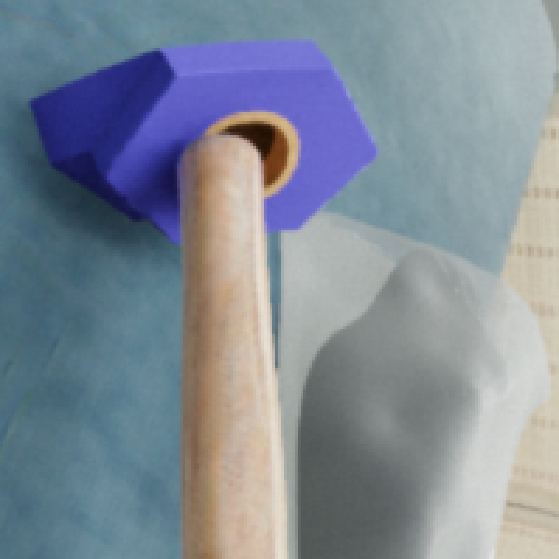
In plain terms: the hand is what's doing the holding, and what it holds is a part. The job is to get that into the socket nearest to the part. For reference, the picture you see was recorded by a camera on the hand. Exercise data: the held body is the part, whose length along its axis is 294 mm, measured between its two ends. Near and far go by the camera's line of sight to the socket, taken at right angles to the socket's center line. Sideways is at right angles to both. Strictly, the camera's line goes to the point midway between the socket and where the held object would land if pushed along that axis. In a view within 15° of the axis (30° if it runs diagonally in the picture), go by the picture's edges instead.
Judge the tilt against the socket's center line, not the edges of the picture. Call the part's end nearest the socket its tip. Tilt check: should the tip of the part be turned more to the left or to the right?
left
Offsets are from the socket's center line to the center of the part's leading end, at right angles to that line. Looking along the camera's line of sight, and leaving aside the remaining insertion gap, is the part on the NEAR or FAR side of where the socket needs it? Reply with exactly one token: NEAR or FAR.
NEAR
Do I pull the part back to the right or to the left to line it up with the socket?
right
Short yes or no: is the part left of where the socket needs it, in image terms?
Yes
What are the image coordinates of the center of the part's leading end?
(219, 166)
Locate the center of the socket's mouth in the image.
(246, 159)
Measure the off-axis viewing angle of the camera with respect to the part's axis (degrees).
39°
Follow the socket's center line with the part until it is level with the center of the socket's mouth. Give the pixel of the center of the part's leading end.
(217, 162)
